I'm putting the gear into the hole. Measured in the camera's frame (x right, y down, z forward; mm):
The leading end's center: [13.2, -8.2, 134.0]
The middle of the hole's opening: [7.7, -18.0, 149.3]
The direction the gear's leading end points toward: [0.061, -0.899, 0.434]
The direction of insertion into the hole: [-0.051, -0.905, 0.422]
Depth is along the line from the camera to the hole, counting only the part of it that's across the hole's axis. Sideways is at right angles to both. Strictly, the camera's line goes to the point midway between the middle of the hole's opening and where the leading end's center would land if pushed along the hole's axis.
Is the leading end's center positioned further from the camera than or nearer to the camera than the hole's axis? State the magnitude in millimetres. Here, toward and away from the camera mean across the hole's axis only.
9.2 mm nearer
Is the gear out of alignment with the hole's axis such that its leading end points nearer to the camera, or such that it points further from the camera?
further
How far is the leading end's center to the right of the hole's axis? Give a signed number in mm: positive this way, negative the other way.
5.7
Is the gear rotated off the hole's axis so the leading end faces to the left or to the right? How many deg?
6° right
